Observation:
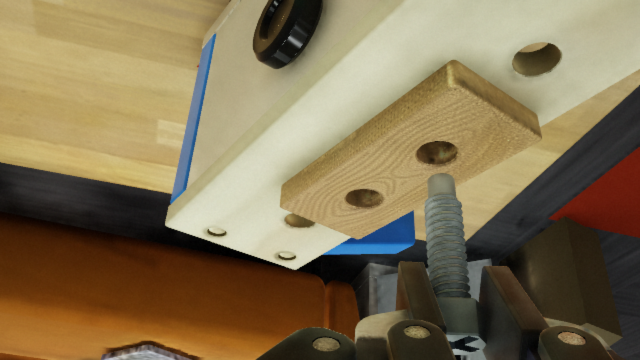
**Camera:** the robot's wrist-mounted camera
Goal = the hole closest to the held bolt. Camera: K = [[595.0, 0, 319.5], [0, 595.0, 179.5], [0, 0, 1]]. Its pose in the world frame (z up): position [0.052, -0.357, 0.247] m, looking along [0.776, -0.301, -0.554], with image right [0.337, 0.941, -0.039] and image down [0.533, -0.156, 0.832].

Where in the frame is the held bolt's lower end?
(440, 179)
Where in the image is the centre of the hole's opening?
(437, 154)
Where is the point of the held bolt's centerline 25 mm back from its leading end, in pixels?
(446, 252)
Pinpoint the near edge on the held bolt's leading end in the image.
(440, 172)
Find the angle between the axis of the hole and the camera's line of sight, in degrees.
54.1°
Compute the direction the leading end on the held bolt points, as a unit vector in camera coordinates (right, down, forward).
[0.04, -0.83, 0.55]
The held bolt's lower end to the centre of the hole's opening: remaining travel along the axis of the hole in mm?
11.2 mm
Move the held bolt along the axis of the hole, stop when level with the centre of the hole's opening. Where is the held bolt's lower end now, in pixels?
(438, 150)
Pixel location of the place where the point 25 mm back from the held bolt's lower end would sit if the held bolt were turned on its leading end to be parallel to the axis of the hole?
(447, 251)
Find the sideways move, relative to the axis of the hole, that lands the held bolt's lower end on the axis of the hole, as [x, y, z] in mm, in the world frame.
[1.8, -0.6, 0.0]
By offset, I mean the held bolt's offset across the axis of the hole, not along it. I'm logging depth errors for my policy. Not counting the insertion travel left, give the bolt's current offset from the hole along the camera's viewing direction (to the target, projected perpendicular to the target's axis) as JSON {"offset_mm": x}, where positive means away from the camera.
{"offset_mm": -1.8}
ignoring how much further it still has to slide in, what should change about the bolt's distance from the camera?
make it farther
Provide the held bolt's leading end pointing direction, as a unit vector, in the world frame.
[0.00, 0.01, -1.00]
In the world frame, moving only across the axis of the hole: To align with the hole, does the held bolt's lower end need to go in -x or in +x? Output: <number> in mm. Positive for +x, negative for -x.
1.8
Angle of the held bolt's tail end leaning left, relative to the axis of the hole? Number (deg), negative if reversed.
0.3
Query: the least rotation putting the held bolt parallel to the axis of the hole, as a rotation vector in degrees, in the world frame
[0, 0, 0]
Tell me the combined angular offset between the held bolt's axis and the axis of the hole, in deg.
0.4°
